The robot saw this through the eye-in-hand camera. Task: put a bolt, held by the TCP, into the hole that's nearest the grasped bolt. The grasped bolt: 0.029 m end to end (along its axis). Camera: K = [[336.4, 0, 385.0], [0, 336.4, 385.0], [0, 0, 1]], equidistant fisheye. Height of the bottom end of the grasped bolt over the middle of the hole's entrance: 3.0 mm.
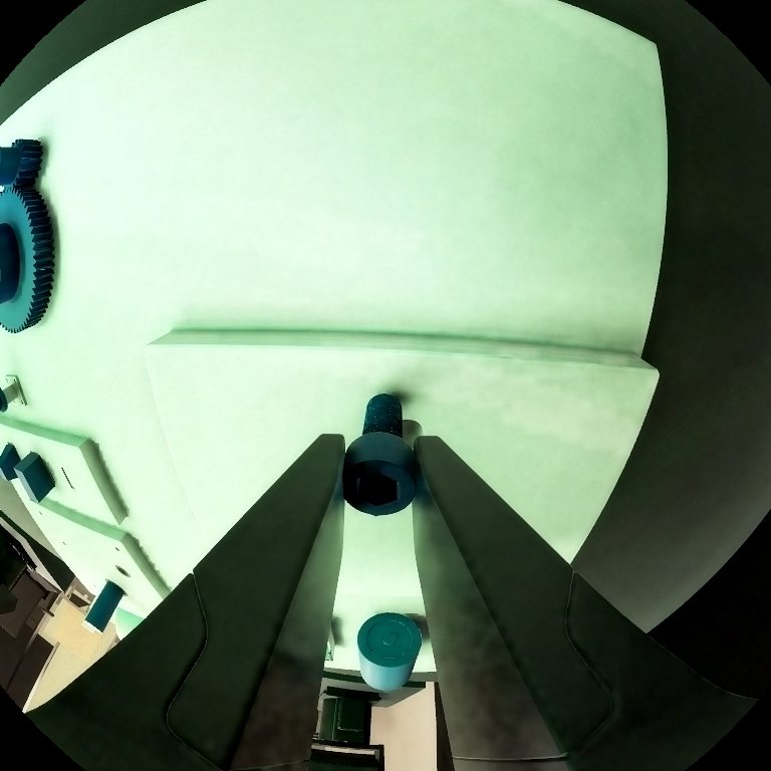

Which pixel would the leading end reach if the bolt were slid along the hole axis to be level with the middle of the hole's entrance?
(384, 402)
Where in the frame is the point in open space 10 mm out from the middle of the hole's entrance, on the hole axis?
(407, 458)
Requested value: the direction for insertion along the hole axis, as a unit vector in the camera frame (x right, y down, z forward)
[0.03, -0.42, 0.91]
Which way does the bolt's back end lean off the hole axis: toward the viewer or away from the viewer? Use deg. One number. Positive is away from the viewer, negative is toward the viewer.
0.2
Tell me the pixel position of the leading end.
(384, 408)
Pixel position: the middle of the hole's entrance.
(406, 435)
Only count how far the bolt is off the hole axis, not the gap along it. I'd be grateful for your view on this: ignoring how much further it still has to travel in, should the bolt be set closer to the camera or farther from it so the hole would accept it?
farther
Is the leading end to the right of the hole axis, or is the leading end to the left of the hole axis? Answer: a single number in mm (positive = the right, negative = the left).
-5
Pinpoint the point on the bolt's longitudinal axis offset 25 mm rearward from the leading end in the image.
(377, 478)
